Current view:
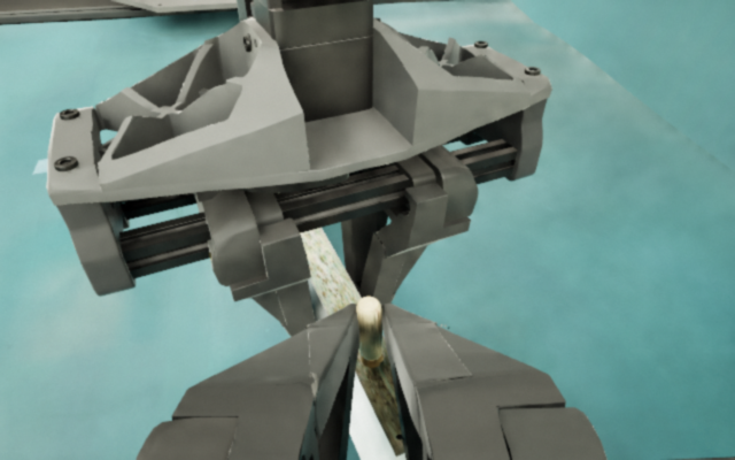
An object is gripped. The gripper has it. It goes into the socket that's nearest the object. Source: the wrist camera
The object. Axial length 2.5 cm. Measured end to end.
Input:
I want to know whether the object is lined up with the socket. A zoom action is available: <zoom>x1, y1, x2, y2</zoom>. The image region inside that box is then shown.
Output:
<zoom>300, 270, 440, 410</zoom>
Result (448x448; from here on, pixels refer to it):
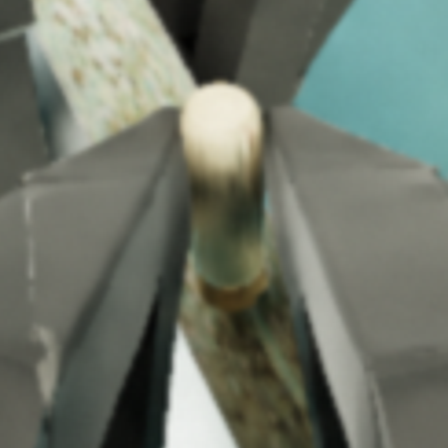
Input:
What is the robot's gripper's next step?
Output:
Tilt the object's rear end 4 degrees to the right and 4 degrees toward the viewer, pivoting on its leading end. Move the object 2 mm away from the viewer. Then push it straight in.
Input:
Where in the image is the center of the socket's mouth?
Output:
x=231, y=278
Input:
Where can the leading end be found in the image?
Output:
x=229, y=267
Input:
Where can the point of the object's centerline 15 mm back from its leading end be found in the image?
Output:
x=223, y=170
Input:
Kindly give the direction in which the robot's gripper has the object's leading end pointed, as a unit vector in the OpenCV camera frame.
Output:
[0.05, 0.80, 0.60]
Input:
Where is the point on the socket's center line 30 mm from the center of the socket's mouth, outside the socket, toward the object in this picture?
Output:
x=239, y=100
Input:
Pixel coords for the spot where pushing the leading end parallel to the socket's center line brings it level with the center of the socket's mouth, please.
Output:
x=228, y=297
